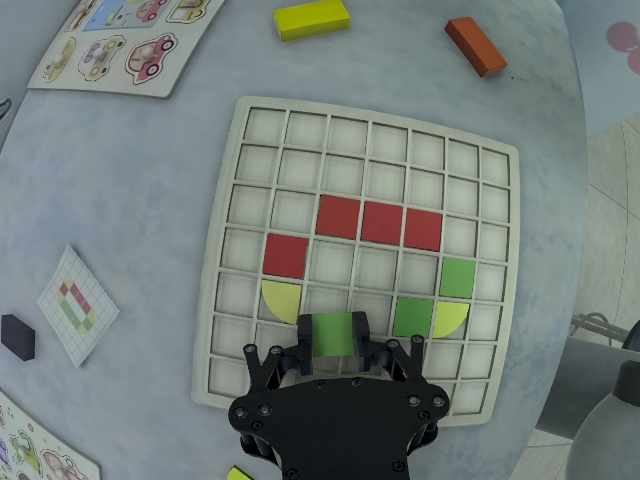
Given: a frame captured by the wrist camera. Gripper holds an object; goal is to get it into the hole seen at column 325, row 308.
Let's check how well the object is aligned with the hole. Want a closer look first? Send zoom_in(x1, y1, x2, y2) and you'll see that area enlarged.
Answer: zoom_in(240, 250, 380, 390)
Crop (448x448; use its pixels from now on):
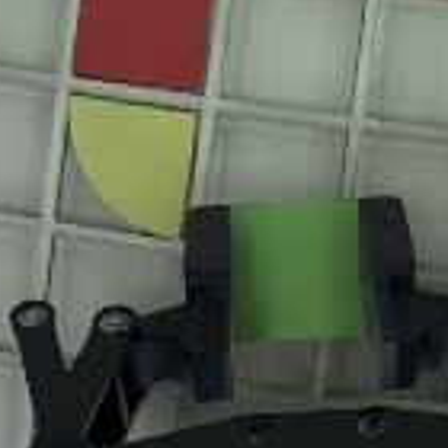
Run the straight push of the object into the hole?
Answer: Not yet. Tilt the object's tail end 6° down in the image, pivoting on its leading end. Roll it 11° clockwise, as seen from its tail end. Shift the object 3 mm left and 14 mm up in the image. Then push it straight in.
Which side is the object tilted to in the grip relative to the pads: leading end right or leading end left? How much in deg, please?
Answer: Unclear from this view: somewhere between 5° left and 33° right. A closer look or another angle would help.
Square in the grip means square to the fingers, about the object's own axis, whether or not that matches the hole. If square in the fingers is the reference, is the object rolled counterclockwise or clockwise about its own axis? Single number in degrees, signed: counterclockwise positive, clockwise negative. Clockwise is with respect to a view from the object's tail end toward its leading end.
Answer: 0
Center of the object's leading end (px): [295, 269]
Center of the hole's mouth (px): [274, 187]
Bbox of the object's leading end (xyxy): [223, 197, 367, 339]
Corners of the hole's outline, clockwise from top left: [216, 112], [350, 129], [331, 261], [198, 244]
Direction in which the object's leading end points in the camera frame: [0.01, 0.20, 0.98]
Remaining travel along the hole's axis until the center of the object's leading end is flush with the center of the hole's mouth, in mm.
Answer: Unclear when looking along the axis: about 8 to 28 mm. A side view would help.
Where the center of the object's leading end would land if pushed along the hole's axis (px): [291, 256]
